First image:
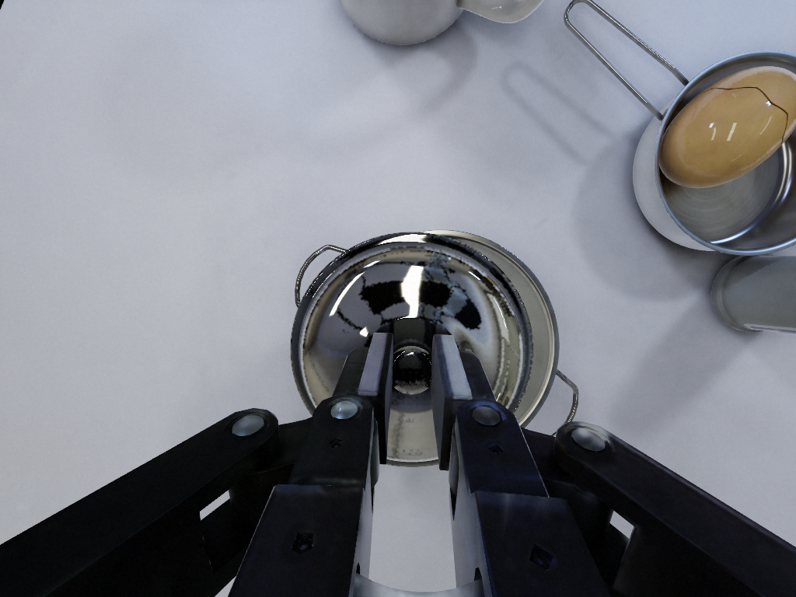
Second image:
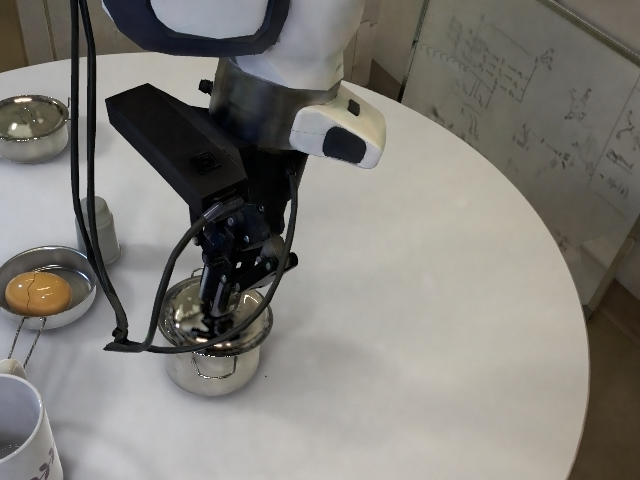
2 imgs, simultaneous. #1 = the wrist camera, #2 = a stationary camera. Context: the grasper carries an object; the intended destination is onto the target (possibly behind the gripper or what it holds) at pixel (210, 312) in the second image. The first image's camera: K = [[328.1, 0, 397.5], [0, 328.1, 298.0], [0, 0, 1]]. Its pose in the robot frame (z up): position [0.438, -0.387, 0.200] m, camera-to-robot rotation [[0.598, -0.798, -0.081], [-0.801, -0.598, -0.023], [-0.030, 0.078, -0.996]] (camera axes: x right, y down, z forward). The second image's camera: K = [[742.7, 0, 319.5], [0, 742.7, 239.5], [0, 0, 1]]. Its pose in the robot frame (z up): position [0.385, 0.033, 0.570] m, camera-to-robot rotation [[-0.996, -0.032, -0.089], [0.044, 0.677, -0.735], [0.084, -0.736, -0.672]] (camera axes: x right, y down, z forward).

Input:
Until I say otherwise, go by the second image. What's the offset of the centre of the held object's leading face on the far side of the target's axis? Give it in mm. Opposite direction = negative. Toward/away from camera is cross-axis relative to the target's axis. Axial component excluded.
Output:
-9.3
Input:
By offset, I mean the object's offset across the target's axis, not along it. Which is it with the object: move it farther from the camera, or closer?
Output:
Move it farther from the camera, 9.3 mm.
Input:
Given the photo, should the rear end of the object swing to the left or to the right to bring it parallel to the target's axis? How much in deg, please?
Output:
3° left
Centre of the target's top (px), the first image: (439,349)
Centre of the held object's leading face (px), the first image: (410,355)
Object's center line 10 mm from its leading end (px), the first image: (411,363)
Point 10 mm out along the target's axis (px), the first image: (442,355)
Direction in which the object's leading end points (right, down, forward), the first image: [0.03, -0.14, 0.99]
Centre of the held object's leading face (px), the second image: (219,316)
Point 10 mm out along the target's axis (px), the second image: (210,304)
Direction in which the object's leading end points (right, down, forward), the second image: [-0.13, 0.76, 0.64]
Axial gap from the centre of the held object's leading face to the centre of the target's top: 4.7 mm
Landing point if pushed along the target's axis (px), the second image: (219,319)
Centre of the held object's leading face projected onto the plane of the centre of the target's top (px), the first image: (410,352)
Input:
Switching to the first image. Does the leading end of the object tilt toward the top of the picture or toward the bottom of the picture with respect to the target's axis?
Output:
Up
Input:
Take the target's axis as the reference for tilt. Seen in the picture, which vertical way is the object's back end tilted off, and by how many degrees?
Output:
Down, 3°
